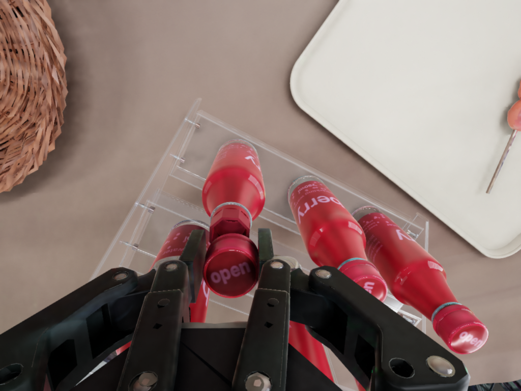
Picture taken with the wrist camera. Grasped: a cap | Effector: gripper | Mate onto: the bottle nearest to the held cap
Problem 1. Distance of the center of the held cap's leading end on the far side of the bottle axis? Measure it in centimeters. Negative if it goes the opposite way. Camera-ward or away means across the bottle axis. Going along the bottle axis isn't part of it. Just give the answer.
0.89

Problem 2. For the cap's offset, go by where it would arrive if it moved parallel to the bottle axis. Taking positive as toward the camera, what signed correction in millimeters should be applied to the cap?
+8.9 mm

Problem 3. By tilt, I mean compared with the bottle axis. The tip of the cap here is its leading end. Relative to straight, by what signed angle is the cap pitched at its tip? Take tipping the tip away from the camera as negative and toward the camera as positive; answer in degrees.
-6.6°
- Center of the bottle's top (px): (229, 235)
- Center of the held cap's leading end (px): (232, 258)
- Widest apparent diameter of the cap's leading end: 54 px
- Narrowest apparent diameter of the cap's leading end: 49 px
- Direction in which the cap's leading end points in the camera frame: [-0.04, -0.23, 0.97]
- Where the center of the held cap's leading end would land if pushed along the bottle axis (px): (233, 249)
